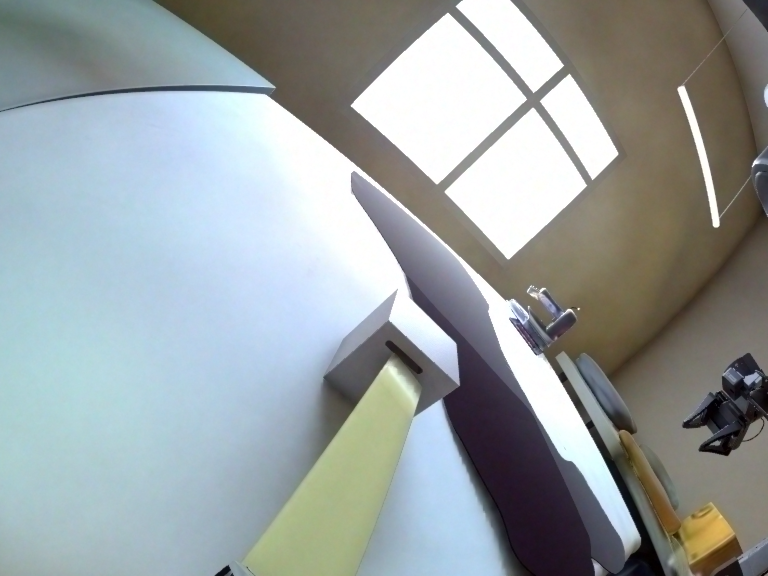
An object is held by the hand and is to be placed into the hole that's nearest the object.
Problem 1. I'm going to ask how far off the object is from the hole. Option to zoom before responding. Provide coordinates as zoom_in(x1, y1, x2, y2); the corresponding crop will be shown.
zoom_in(290, 260, 550, 520)
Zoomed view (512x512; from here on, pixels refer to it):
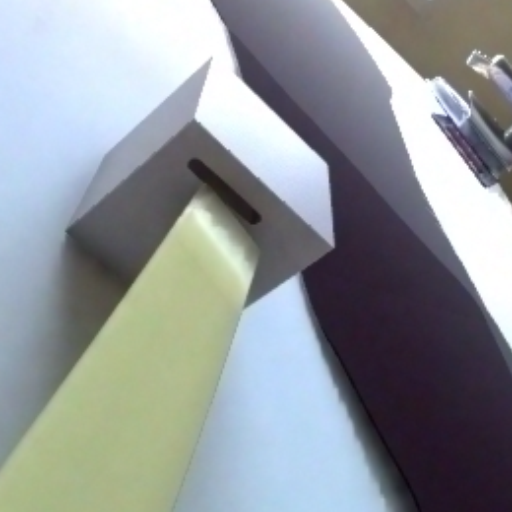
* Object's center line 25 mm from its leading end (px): x=214, y=255
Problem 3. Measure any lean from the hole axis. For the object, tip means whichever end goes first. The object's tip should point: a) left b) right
a
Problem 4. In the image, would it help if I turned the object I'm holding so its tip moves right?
No
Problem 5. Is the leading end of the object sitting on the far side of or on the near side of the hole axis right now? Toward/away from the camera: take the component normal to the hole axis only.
Far side
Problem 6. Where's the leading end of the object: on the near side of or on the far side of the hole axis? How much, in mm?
5.8 mm to the far side
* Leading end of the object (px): x=230, y=220
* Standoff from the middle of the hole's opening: 4.9 mm
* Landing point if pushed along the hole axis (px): x=232, y=210
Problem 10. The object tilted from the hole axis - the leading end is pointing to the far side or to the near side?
Far side
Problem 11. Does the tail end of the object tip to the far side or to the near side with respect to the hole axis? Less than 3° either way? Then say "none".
Near side
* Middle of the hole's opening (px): x=225, y=192
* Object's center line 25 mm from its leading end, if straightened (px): x=222, y=275
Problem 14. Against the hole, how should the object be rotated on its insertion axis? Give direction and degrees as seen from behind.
Anticlockwise 5°
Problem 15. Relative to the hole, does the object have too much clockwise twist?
Yes.
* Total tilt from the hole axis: 14°
